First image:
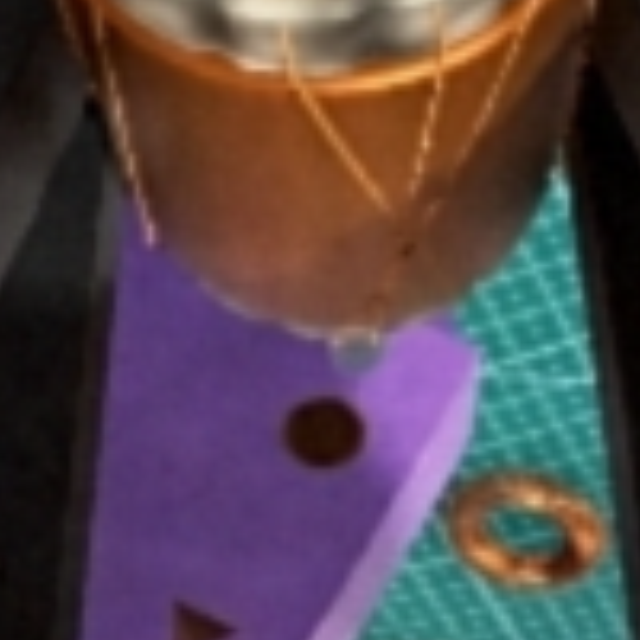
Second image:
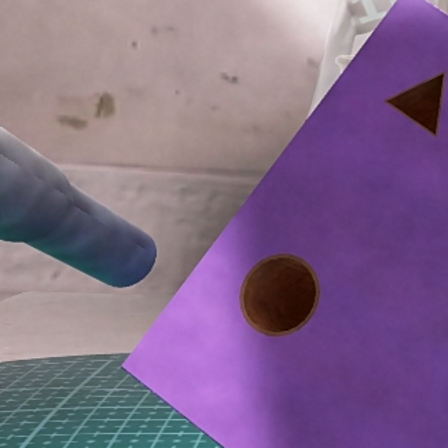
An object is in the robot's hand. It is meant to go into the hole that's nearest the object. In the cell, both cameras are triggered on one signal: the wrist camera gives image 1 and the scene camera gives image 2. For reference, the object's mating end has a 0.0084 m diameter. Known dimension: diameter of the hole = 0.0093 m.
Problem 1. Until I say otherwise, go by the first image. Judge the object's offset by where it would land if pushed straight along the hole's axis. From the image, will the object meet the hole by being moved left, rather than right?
Yes

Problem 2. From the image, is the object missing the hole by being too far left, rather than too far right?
No

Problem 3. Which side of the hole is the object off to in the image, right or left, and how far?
Right, 4.1 mm

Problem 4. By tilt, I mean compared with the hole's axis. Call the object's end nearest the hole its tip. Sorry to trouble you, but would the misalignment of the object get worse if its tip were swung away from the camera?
Yes

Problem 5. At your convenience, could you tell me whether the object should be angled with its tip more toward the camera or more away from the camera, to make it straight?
Toward

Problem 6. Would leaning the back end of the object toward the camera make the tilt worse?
Yes
